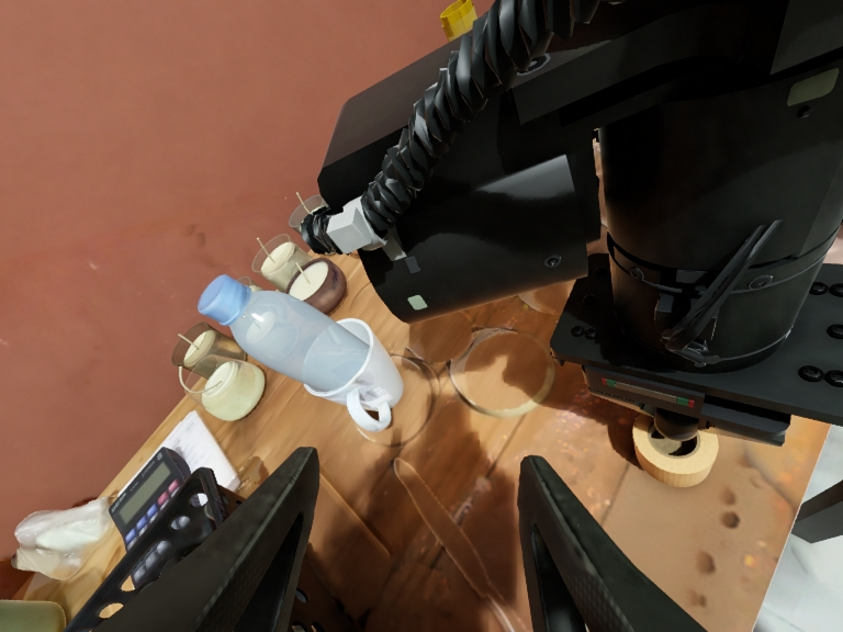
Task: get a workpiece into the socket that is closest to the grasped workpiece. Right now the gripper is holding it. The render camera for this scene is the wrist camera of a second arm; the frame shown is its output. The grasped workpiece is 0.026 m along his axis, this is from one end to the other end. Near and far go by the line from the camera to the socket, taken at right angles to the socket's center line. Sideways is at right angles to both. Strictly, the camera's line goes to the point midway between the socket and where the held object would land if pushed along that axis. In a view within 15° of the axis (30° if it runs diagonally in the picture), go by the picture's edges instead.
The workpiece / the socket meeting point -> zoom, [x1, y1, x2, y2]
[620, 380, 730, 490]
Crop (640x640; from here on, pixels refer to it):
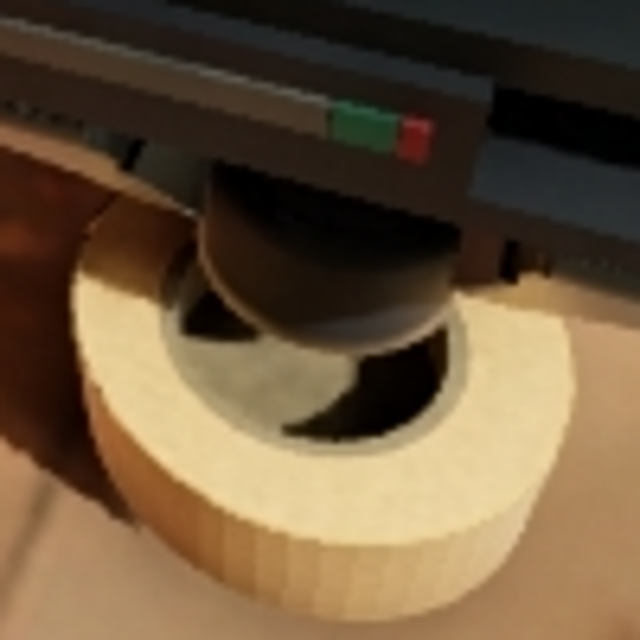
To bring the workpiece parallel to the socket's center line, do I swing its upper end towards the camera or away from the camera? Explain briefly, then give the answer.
If it were straight, the workpiece would be seen about 18° from end-on
It's seen about 26° from end-on
Its upper end leans 26 - 18 = 8° away from the camera, so its lower end points towards the camera
=> Towards
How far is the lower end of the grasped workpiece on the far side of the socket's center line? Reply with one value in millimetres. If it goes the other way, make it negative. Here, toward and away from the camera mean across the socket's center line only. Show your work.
Lower end at [324, 257], socket at [308, 328]
Gap along the axis ≈ 2.7 mm
Pushed straight in, it lands at [323, 265]
Its miss has a component of 65.5 px away from the camera
Scale that way ≈ 9.09 px/mm
Offset = 65.5 / 9.09 = 7.2 mm
=> 7.2
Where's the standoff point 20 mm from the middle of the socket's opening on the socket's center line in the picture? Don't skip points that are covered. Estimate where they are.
[313, 269]
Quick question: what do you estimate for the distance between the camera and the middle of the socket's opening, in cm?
27.6 cm
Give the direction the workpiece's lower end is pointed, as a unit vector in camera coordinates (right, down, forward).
[0.40, 0.65, 0.65]
